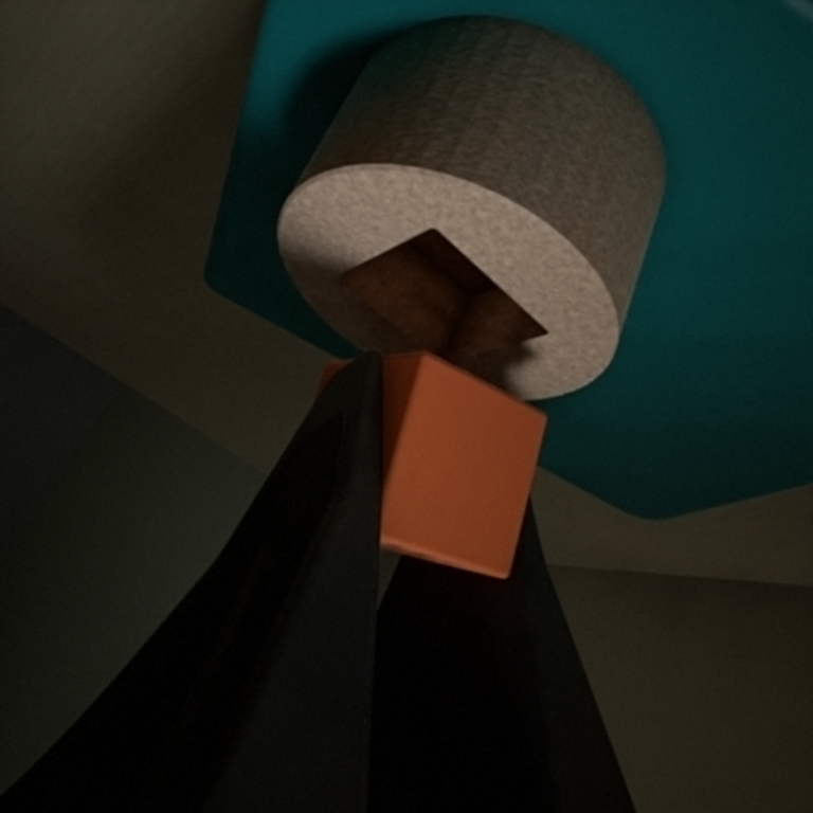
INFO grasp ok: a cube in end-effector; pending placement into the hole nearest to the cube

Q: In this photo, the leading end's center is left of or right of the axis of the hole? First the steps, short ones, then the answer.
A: Leading end at (434, 386), hole at (438, 304)
Gap along the axis ≈ 15.5 mm
Pushed straight in, it lands at (463, 318)
Its miss has a component of 27.8 px right
Scale that way ≈ 5.35 px/mm
Offset = 27.8 / 5.35 = 5.2 mm
Answer: Right
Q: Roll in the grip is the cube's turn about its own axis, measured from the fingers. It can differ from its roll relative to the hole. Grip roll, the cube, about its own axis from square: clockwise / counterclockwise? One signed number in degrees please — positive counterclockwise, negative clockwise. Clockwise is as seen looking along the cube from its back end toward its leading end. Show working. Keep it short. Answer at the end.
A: Across its leading end, its midline runs from (370, 355) to (490, 413)
Square in the fingers, that would run from (370, 355) to (490, 413)
So it's rolled about 0°
Answer: 0
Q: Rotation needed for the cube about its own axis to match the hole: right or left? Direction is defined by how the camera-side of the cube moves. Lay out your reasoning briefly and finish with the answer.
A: Across its leading end, its midline runs from (370, 355) to (490, 413)
Matched to the hole, that would run from (367, 355) to (493, 413)
So it's rolled about 3° right
Answer: Left
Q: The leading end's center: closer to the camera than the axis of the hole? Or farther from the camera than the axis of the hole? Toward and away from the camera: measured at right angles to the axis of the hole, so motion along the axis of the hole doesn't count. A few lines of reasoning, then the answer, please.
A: Leading end at (434, 386), hole at (438, 304)
Gap along the axis ≈ 15.5 mm
Pushed straight in, it lands at (463, 318)
Its miss has a component of 3.3 px farther from the camera
Scale that way ≈ 2.88 px/mm
Offset = 3.3 / 2.88 = 1.1 mm
Answer: Farther
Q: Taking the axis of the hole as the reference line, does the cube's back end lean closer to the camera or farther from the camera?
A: Farther
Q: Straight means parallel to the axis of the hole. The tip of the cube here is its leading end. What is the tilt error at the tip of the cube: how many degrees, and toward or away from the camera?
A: 12° toward the camera
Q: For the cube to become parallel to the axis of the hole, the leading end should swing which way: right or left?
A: Right
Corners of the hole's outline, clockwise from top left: (334, 276), (433, 226), (551, 333), (442, 363)
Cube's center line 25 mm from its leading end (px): (396, 522)
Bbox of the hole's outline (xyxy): [334, 226, 551, 363]
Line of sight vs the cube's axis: 76 degrees
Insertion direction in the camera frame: [0.36, -0.84, 0.41]
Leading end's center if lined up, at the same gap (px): (408, 372)
